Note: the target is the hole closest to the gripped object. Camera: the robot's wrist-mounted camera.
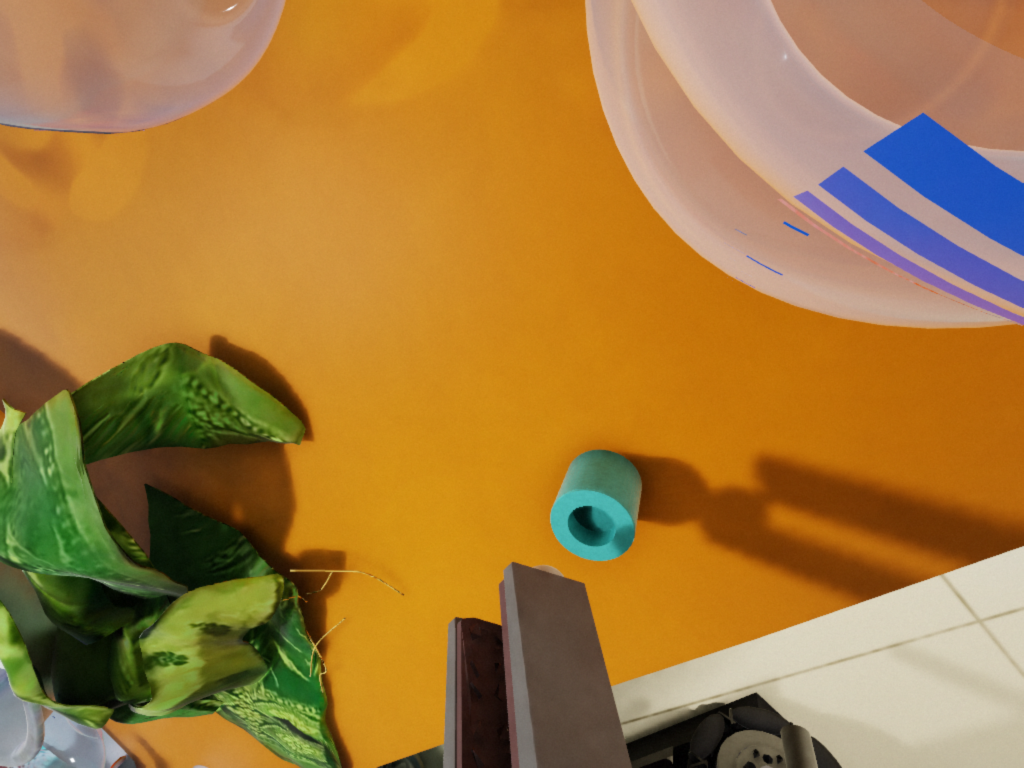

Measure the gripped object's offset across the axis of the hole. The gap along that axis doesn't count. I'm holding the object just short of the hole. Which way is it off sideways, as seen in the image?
Left.
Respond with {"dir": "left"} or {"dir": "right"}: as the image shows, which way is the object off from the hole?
{"dir": "left"}
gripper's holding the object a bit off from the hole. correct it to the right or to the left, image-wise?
to the right
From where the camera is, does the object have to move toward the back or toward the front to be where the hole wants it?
front
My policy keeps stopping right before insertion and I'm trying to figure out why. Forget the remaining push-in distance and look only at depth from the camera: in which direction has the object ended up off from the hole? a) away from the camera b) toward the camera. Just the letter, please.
a
